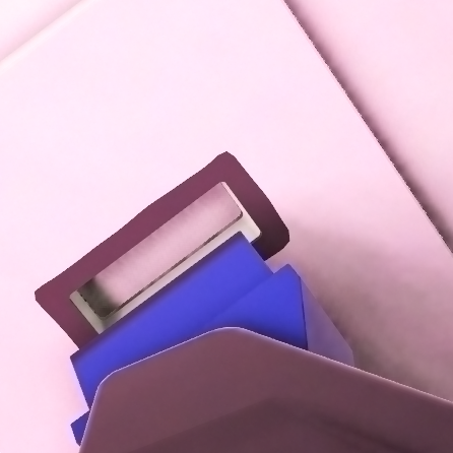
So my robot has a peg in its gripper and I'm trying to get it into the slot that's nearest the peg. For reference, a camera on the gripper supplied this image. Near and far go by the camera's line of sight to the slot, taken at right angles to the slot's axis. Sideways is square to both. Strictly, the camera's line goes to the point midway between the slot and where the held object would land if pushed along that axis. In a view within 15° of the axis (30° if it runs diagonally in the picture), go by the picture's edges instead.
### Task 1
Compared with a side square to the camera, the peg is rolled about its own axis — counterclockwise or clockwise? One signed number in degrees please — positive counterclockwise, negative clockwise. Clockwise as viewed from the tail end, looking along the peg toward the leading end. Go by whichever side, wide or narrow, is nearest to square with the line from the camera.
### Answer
8.5
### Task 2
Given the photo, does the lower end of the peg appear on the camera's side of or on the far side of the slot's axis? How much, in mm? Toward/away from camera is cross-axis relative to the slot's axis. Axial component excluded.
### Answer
0 mm
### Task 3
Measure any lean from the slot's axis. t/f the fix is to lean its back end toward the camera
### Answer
true
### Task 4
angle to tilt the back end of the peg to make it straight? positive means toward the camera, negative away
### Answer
+14.4°
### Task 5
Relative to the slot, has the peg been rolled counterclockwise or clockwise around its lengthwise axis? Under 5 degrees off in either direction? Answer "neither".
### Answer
neither
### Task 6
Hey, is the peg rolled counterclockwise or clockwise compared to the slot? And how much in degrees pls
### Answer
0.1 degrees counterclockwise
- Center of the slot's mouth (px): [166, 265]
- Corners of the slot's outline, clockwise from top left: [66, 296], [223, 178], [265, 235], [110, 351]
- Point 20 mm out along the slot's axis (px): [204, 332]
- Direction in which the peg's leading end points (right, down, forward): [-0.29, -0.43, 0.86]
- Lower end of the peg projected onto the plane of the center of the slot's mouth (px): [151, 273]
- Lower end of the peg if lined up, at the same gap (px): [190, 307]
